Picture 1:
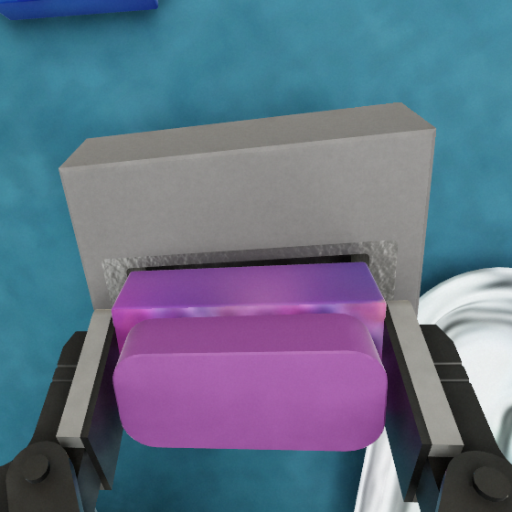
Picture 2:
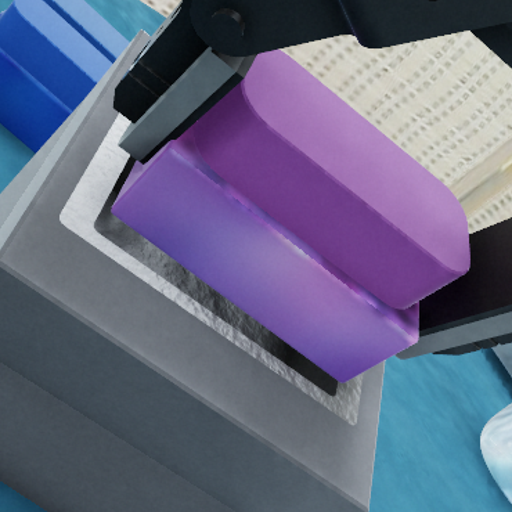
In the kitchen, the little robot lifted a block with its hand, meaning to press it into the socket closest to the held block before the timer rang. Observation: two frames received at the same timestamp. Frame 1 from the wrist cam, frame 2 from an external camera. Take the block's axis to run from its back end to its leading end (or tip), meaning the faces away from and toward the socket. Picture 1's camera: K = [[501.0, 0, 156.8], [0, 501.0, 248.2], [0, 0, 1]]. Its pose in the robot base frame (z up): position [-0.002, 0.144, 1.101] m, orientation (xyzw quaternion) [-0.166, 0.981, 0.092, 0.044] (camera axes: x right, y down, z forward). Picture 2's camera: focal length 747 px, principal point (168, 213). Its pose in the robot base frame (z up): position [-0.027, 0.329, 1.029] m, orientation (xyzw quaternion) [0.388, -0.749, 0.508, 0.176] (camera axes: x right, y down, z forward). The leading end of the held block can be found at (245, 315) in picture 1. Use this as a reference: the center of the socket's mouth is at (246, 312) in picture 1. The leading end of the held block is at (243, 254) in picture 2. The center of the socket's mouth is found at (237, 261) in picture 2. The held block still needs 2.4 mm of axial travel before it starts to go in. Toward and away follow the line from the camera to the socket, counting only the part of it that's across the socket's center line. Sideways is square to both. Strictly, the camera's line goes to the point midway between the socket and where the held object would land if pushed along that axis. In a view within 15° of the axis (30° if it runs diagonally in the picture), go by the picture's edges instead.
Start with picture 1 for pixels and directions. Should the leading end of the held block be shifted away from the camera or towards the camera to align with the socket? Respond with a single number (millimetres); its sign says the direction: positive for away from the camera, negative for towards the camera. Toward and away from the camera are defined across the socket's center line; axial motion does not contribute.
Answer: 0.4
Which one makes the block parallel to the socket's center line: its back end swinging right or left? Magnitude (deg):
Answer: 0 degrees
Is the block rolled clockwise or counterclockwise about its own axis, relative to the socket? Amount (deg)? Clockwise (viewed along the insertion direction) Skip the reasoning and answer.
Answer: 1 degree clockwise
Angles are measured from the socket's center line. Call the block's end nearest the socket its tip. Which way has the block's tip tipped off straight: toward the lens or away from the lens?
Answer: Away from the lens, by 5°.
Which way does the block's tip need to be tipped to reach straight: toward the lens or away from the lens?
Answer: Toward the lens, by 5°.
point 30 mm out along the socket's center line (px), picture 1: (248, 388)
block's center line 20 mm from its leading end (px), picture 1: (246, 359)
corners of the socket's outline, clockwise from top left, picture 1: (125, 268), (369, 253), (364, 354), (144, 360)
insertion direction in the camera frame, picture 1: [0.14, -0.47, 0.87]
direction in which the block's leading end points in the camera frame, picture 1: [0.15, -0.39, 0.91]
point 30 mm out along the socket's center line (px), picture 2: (333, 192)
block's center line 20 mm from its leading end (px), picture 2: (307, 205)
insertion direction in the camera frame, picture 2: [-0.55, 0.48, 0.69]
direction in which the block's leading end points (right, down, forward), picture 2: [-0.57, 0.53, 0.63]
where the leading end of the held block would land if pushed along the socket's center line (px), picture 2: (237, 259)
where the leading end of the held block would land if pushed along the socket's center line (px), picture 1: (245, 310)
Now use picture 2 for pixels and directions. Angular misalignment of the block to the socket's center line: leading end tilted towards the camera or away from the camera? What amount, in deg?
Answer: 4 degrees towards
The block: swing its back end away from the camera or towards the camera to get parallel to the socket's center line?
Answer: towards
